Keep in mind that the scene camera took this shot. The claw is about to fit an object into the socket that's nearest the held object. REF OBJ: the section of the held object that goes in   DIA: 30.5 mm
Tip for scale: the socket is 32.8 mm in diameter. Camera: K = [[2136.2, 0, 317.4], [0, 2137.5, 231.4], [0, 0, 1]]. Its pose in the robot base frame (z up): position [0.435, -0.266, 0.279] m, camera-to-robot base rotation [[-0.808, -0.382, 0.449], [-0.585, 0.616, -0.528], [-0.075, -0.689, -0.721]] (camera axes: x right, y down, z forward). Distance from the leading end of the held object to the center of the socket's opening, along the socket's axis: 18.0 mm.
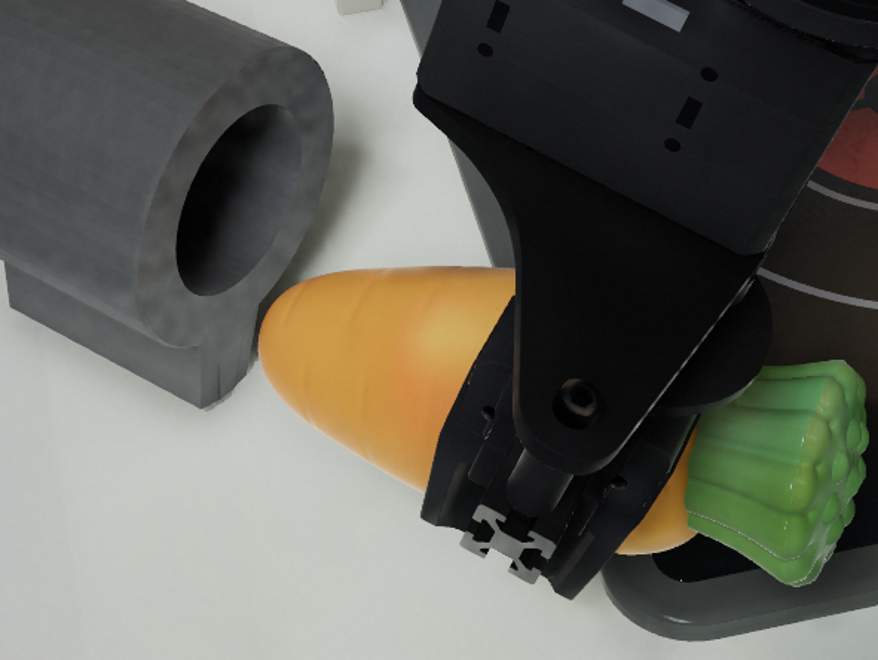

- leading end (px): (267, 330)
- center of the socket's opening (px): (240, 201)
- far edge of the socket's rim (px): (282, 224)
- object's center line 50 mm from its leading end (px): (574, 411)
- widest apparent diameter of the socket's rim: 206 px
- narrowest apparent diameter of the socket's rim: 100 px
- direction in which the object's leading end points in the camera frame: [-0.88, -0.21, 0.42]
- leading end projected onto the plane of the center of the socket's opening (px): (175, 283)
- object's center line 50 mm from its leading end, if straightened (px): (549, 473)
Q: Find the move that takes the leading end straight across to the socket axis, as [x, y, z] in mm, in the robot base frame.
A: [0.0, -17.5, 3.2]
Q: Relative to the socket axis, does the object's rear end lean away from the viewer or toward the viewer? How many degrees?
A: away, 1.1°
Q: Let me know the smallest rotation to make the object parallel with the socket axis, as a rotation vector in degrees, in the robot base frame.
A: [0, -5, -9]
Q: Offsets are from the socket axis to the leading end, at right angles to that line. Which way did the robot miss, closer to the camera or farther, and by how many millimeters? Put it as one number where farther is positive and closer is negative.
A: -7.2 mm
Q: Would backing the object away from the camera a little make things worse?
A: No
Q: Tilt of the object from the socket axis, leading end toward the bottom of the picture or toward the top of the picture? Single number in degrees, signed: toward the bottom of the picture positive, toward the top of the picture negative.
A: 10.8
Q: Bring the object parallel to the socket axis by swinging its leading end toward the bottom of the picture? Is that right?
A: no
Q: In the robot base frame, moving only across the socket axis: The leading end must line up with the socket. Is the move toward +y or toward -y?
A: -y
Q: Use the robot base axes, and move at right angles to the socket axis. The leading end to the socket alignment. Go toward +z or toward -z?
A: +z
